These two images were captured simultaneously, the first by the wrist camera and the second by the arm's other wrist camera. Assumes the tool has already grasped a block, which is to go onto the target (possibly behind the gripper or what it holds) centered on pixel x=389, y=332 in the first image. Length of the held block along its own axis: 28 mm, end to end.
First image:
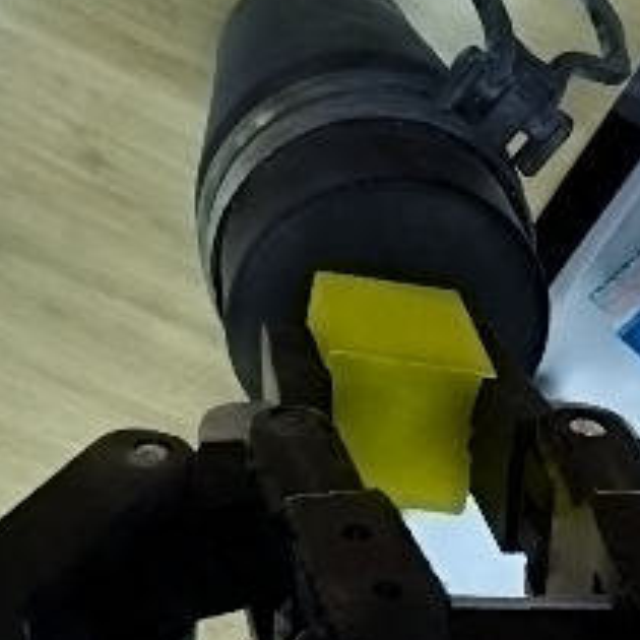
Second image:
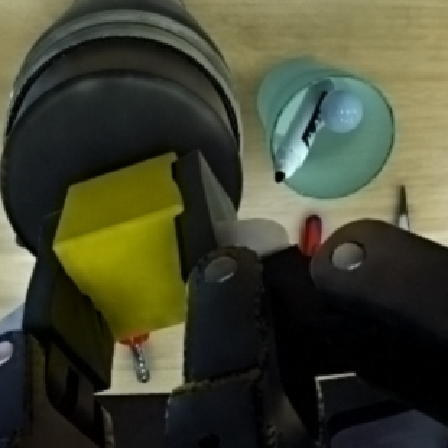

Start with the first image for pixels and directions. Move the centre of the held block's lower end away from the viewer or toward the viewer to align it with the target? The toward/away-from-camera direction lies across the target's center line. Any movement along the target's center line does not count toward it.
away

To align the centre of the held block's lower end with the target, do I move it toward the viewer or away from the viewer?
away

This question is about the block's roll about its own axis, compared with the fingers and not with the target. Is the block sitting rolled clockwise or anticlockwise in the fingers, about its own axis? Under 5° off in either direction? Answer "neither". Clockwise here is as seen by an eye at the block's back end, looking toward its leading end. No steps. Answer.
clockwise
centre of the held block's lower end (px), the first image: (374, 343)
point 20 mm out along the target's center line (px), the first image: (405, 389)
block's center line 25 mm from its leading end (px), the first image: (393, 423)
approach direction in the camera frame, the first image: [0.01, -0.33, 0.94]
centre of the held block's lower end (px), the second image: (141, 215)
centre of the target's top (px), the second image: (120, 194)
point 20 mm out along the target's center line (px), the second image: (118, 233)
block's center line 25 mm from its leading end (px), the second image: (143, 272)
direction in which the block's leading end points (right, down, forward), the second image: [-0.05, -0.32, 0.95]
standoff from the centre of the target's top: 10 mm
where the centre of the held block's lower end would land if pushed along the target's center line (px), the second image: (141, 196)
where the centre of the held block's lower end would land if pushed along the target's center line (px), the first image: (367, 318)

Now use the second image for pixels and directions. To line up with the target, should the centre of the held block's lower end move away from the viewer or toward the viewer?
toward
